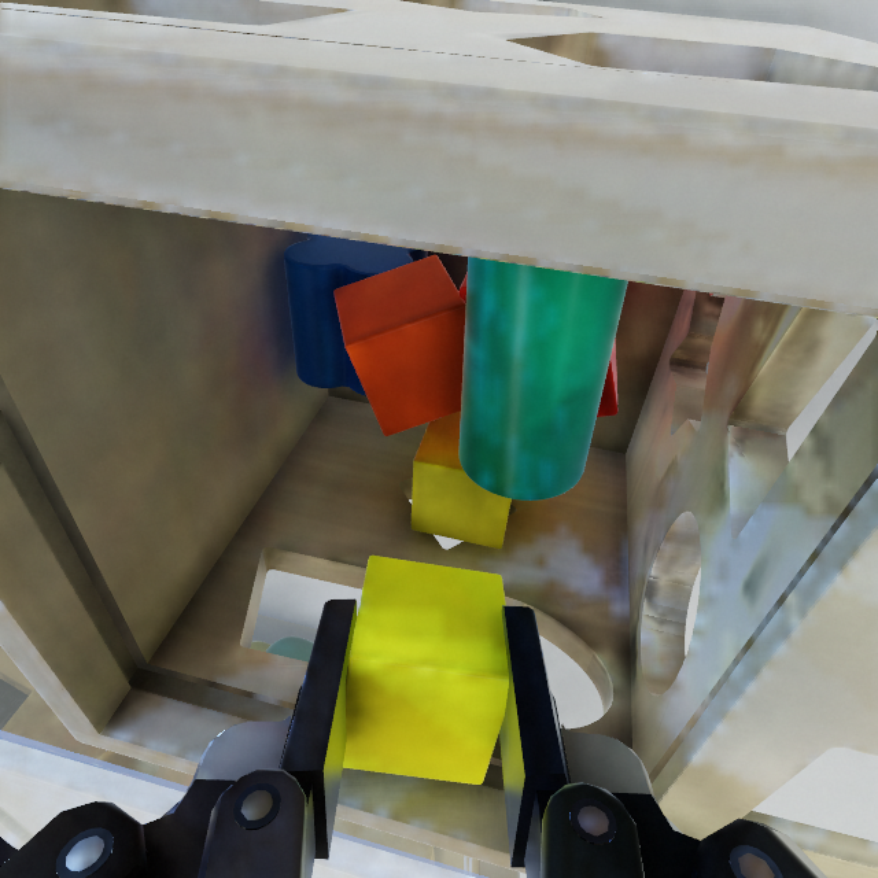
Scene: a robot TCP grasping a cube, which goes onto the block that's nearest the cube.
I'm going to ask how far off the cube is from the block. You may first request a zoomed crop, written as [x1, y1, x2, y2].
[240, 358, 760, 878]
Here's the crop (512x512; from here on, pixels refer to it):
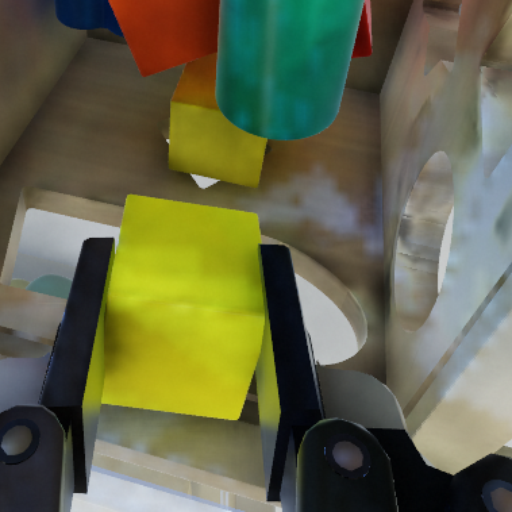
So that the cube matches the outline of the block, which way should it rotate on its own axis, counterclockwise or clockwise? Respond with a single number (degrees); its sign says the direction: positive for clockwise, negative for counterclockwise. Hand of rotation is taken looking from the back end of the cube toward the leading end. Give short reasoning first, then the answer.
Across its leading end, its midline runs from (119, 243) to (244, 261)
Matched to the block, that would run from (119, 247) to (245, 257)
So it's rolled about 5° clockwise
=> -5
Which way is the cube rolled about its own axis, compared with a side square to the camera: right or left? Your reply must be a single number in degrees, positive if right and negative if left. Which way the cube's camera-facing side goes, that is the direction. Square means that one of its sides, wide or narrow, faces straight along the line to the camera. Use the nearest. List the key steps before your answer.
Across its leading end, its midline runs from (119, 243) to (244, 261)
Square to the camera, that would run from (119, 249) to (245, 255)
So it's rolled about 7° right
=> 7
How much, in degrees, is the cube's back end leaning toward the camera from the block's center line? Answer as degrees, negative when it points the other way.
16
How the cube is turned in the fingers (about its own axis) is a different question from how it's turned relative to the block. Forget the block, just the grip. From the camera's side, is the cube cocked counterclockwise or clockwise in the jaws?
clockwise
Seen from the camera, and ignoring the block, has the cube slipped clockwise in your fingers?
Yes
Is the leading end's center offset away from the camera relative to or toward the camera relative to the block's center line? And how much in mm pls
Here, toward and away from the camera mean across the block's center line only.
Toward, 5.2 mm
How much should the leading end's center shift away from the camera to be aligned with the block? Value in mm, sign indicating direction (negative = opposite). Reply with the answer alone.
5.2
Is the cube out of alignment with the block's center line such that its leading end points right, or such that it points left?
Left
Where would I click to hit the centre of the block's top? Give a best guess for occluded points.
(215, 147)
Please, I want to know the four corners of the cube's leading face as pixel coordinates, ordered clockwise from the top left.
(127, 191), (258, 211), (231, 306), (112, 289)
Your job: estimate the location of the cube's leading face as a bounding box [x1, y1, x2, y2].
[112, 191, 258, 306]
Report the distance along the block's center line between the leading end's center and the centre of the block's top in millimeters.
40.4 mm
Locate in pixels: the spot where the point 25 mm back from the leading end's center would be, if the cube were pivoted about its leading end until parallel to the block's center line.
(152, 357)
